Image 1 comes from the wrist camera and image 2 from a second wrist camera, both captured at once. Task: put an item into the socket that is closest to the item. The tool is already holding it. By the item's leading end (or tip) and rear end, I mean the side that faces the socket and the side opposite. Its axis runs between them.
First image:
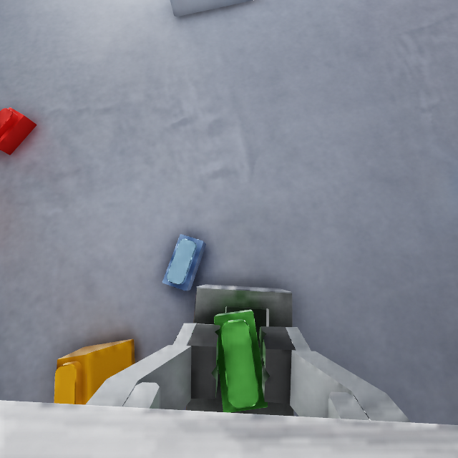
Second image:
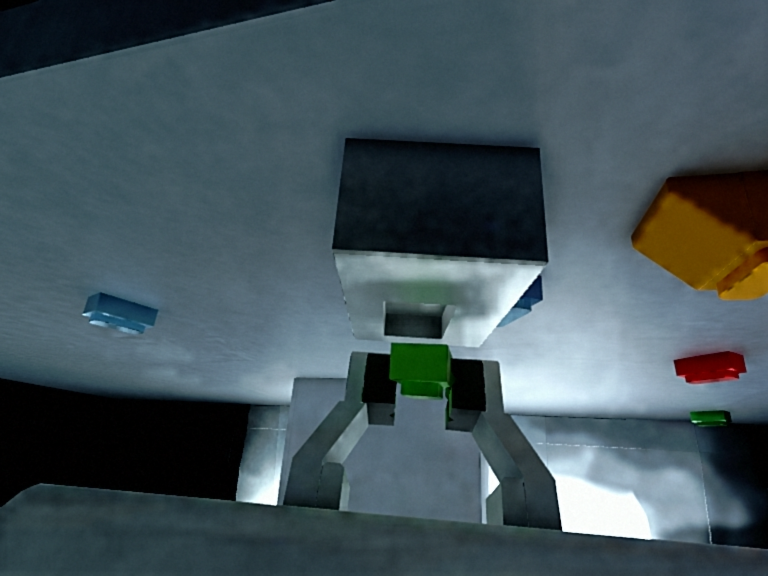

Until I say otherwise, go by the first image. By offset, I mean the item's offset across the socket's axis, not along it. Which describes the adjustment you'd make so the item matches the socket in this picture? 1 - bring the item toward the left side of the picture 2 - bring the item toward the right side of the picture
2
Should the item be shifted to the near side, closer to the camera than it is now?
No
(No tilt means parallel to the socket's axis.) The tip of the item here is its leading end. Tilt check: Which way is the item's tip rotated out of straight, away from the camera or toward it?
The tip is rotated 6° away from the camera.
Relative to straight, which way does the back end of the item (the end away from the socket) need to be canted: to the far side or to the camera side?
Far side
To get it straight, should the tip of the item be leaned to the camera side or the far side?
Lean it 6° to the camera side.
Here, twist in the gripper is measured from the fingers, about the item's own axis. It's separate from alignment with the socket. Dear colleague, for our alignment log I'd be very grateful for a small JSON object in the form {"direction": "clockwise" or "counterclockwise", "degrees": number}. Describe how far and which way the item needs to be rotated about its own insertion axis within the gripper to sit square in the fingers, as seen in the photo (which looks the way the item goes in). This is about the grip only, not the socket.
{"direction": "clockwise", "degrees": 9}
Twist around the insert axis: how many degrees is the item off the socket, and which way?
11°, counterclockwise
